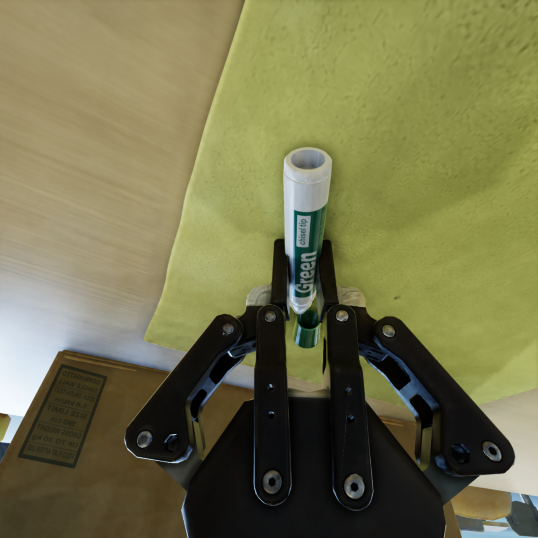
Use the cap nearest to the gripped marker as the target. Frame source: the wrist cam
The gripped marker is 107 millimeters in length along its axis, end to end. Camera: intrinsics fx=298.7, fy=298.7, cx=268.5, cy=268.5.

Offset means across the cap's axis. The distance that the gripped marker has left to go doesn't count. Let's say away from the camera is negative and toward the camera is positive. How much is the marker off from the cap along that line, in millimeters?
-1 mm
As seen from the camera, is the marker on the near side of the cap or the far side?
far
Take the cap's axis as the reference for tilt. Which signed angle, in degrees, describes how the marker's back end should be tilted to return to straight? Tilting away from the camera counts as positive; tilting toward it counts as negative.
+5°
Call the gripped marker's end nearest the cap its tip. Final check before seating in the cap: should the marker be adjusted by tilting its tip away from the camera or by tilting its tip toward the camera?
It should be adjusted by tilting its tip 5° toward the camera.
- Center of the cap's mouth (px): (308, 319)
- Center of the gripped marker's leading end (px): (299, 308)
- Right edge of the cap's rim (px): (319, 320)
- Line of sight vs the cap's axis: 33°
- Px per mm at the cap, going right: 1.5
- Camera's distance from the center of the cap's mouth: 20.1 cm
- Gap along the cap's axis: 9 mm
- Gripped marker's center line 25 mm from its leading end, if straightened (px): (302, 284)
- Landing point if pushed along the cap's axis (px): (299, 316)
